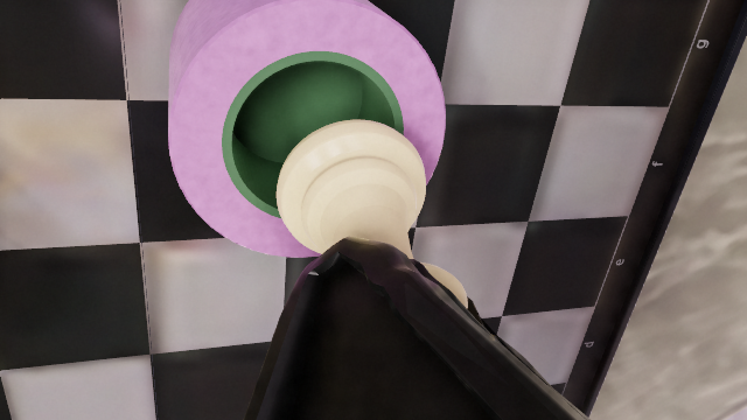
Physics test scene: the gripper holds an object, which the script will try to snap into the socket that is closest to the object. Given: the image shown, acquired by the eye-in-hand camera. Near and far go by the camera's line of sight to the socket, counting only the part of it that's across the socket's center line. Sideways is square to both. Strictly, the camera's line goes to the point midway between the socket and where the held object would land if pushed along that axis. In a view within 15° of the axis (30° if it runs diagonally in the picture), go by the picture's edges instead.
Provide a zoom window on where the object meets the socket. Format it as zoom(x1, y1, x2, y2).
zoom(150, 20, 480, 350)
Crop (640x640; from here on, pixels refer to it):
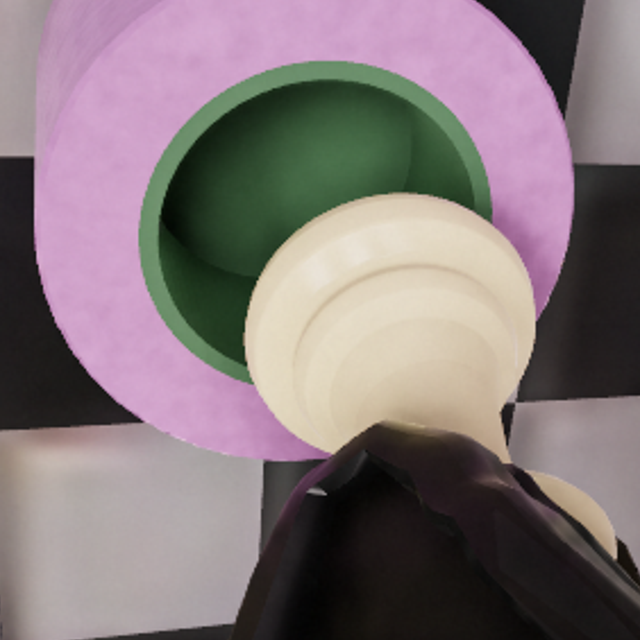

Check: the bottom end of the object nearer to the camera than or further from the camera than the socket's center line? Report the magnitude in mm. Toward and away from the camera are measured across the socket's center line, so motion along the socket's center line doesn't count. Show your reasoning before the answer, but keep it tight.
Leading end at (387, 319), socket at (322, 238)
Gap along the axis ≈ 1.7 mm
Pushed straight in, it lands at (383, 310)
Its miss has a component of 91.6 px further from the camera
Scale that way ≈ 10.2 px/mm
Offset = 91.6 / 10.2 = 9.0 mm
Answer: 9.0 mm further

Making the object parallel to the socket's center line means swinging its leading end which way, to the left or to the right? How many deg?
4° left
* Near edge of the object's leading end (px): (328, 205)
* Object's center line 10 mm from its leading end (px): (412, 383)
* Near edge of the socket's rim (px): (248, 99)
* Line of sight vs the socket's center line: 26°
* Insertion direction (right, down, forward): [-0.28, -0.49, 0.82]
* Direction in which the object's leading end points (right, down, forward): [-0.23, -0.55, 0.80]
